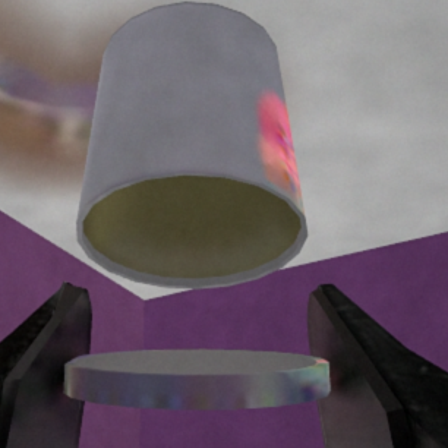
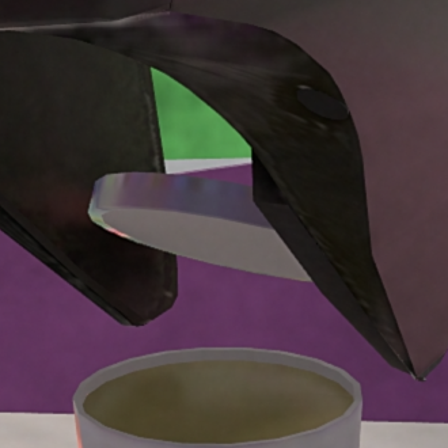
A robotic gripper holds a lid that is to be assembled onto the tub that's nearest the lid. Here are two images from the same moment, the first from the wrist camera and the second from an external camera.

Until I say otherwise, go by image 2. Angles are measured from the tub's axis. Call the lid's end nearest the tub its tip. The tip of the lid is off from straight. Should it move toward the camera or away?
away
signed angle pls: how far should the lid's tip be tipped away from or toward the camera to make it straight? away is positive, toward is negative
+22°
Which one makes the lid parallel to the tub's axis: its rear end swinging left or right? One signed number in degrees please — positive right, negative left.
-14
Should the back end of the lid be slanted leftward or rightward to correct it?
It should be slanted leftward.
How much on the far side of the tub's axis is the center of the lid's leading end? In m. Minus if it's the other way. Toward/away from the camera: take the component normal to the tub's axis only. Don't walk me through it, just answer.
0.0075
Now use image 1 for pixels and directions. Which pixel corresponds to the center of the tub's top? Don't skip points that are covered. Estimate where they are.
[191, 238]
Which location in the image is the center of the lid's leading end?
[195, 360]
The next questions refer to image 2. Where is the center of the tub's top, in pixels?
[216, 390]
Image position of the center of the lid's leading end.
[239, 248]
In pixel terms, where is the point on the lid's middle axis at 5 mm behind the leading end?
[246, 216]
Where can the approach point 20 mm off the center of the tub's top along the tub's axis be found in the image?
[212, 264]
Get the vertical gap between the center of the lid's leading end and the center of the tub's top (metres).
0.0206
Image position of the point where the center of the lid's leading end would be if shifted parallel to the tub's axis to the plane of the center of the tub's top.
[242, 374]
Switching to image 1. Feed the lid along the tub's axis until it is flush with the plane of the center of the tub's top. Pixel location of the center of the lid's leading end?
[194, 259]
